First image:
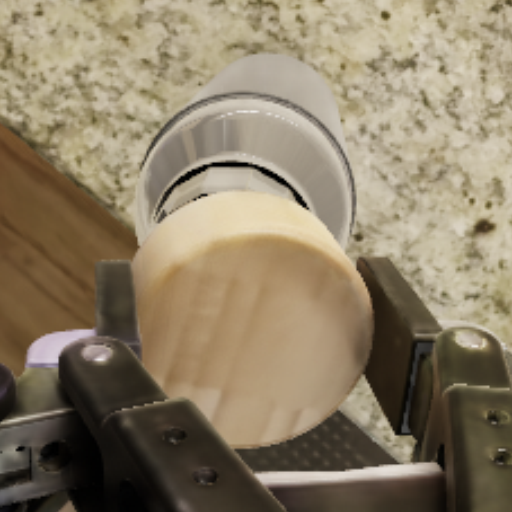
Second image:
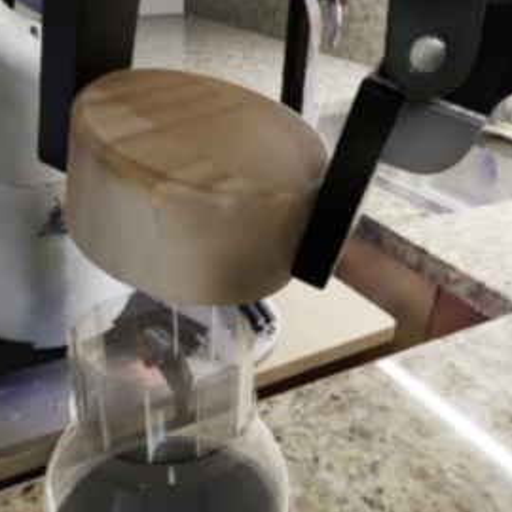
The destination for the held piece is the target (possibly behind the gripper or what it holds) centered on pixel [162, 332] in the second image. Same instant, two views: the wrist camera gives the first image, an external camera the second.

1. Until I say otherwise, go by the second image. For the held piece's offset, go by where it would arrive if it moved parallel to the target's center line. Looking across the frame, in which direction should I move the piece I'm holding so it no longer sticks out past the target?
To the left.
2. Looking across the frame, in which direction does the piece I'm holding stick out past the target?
To the right.
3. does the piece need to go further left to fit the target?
yes
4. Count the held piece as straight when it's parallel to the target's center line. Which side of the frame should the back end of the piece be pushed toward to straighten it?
Left
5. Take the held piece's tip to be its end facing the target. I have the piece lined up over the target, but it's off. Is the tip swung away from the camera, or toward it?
Away from the camera.
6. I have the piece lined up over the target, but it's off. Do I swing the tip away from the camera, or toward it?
Toward the camera.
